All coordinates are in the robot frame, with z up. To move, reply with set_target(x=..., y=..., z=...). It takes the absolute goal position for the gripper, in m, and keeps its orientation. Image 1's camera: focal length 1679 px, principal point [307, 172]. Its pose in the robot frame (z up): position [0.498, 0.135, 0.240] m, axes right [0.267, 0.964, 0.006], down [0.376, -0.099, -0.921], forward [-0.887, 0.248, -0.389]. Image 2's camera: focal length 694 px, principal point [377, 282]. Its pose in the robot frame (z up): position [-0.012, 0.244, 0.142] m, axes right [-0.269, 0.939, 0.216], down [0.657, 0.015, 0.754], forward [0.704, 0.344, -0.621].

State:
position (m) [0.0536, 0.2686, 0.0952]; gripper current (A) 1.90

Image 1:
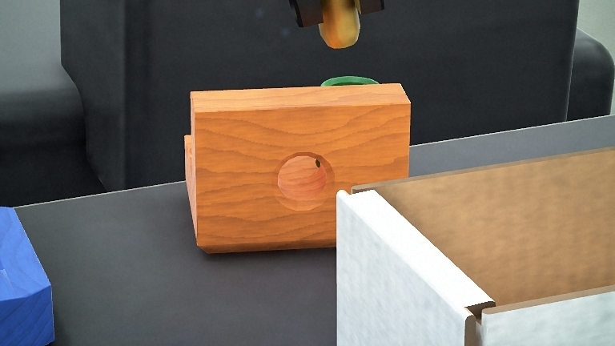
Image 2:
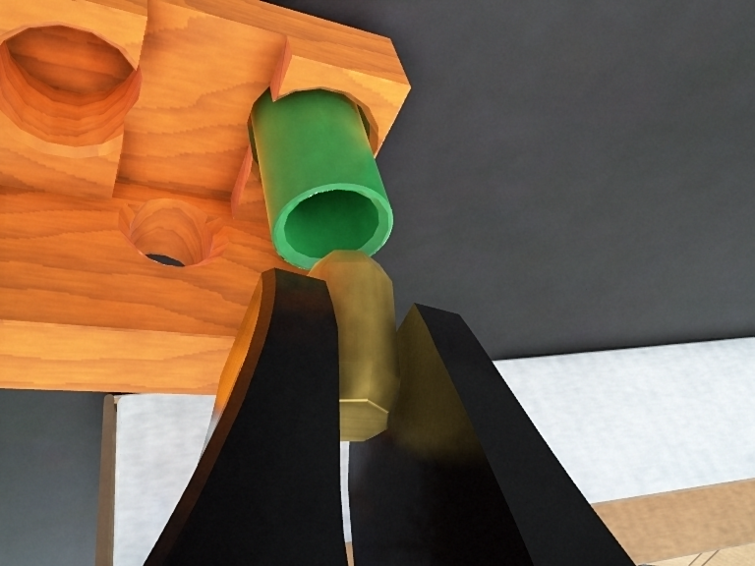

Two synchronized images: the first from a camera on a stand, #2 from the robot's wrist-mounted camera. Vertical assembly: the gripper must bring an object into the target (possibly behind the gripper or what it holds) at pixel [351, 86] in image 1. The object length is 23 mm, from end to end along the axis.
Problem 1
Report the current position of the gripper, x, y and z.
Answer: [0.0536, 0.2686, 0.0952]
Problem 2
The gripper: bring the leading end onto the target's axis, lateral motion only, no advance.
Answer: set_target(x=0.0580, y=0.2700, z=0.0952)
